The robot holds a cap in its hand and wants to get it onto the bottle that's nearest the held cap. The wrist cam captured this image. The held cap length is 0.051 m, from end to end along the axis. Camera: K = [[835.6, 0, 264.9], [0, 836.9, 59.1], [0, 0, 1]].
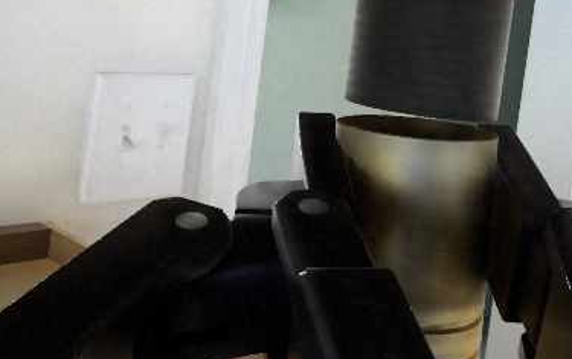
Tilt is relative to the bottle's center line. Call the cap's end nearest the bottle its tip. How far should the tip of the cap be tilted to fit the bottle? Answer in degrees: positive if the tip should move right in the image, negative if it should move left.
+2°
